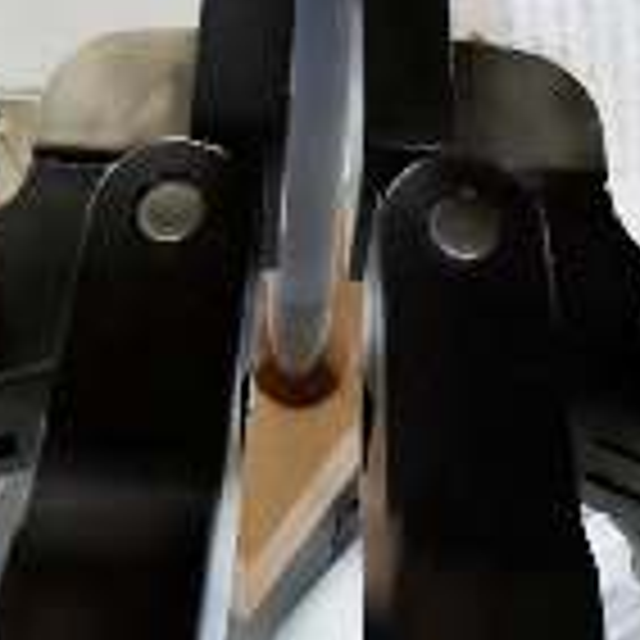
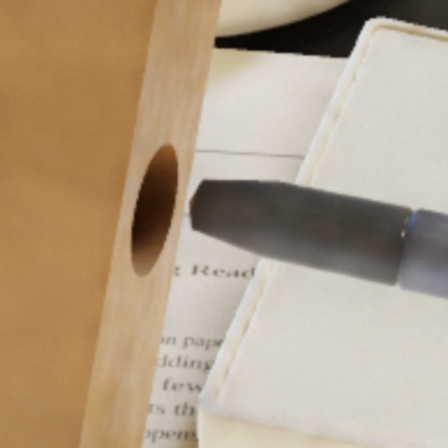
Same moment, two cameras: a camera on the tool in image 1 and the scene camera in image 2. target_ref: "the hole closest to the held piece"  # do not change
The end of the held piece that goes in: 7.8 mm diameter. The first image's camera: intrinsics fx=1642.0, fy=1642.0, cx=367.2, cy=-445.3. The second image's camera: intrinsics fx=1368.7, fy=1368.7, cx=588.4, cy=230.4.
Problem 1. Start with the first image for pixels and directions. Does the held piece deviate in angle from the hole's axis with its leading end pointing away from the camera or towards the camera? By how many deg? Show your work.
Leading end at (296, 358)
50 mm back along its center line: (310, 148)
If it were straight, that would be at (313, 157)
The difference has a component of 8.8 px away from the camera
At about 8.1 px/mm, that's 8.8 / 8.1 = 1.1 mm
Its tail end leans asin(1.1 / 50) = 1° that way, so its leading end points towards the camera
Final answer: towards, 1°

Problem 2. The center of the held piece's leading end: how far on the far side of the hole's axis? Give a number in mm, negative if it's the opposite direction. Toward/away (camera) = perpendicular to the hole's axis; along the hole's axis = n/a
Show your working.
The first image: leading end at (296, 358), hole at (298, 357)
The second image: leading end at (188, 202), hole at (155, 210)
Let g be the gap along the axis, d the offset away from the first image's camera, and s the offset to the right in the first image
s ≈ -0.3 mm
In the first image it looks -0.1 mm out along the axis: 0.41 g + 0.91 d = -0.1
In the second image it looks 2.9 mm out along the axis: 0.96 g + 0.18 d - 0.2 s = 2.9
Solving: g = 3.3 mm, d = -1.6 mm
Final answer: -1.6
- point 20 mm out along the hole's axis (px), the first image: (305, 286)
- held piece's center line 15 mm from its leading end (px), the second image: (340, 234)
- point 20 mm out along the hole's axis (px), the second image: (357, 250)
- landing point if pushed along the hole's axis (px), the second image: (156, 195)
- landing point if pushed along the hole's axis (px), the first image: (295, 369)

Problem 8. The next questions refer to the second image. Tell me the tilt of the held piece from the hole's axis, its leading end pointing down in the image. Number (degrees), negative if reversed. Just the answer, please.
-1
